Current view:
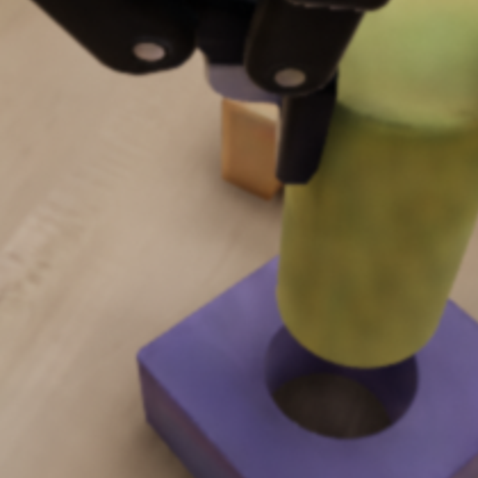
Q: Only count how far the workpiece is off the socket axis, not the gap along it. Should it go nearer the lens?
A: Yes
